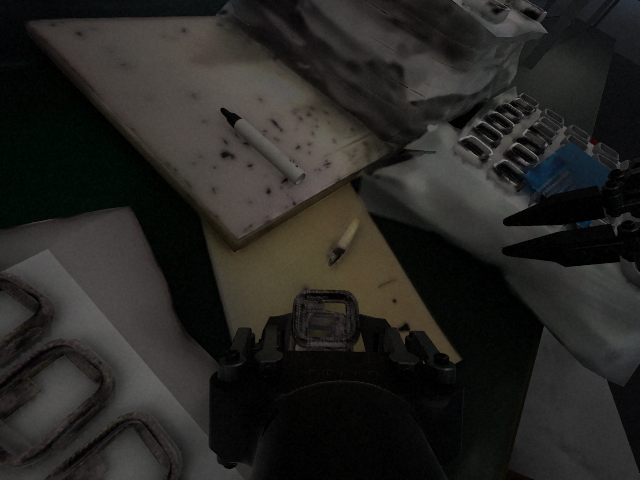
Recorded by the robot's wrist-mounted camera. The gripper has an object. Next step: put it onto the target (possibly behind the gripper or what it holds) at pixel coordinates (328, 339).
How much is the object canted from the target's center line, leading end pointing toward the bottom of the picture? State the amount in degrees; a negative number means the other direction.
+2
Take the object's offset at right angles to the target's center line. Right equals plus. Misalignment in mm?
-6.3 mm
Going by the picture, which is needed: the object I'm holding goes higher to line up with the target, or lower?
lower
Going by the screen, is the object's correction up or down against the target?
The correction is down on the screen.
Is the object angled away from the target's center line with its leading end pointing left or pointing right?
Right
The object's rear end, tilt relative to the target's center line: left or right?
Left
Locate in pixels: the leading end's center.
x=325, y=321
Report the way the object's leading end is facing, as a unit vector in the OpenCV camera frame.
[-0.03, 0.64, 0.77]
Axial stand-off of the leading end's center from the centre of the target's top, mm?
10.8 mm
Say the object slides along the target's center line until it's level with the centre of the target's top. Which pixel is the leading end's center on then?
x=321, y=326
